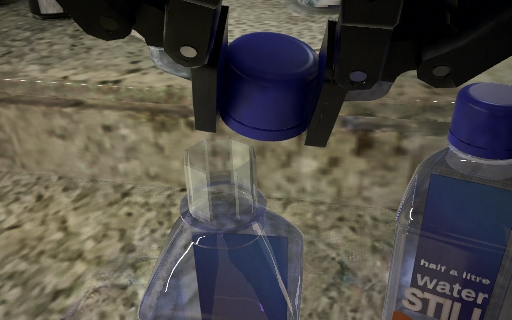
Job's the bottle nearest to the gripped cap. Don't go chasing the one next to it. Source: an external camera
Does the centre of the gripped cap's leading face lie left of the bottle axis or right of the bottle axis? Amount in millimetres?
right, 16.3 mm
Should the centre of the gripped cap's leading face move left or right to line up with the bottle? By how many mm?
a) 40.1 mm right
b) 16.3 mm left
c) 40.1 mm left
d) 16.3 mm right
b
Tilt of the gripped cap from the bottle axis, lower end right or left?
left
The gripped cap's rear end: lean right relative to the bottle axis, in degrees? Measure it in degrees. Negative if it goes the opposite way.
+7
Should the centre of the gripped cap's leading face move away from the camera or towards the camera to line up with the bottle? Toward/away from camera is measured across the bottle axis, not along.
towards
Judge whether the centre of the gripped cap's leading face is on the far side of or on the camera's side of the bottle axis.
far side
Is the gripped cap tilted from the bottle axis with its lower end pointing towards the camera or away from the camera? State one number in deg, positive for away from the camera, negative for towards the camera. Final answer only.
+13
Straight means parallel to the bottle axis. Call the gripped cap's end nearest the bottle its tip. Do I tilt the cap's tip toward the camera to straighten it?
Yes.
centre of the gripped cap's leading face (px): (265, 110)
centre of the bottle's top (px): (219, 154)
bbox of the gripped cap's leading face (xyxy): [218, 84, 310, 141]
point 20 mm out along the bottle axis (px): (215, 100)
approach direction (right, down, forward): [0.02, 0.86, 0.51]
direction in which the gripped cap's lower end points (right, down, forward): [-0.11, 0.73, 0.68]
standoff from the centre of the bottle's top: 13.7 mm
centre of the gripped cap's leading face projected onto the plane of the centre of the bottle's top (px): (265, 146)
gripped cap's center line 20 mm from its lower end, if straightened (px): (264, 53)
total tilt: 15 degrees
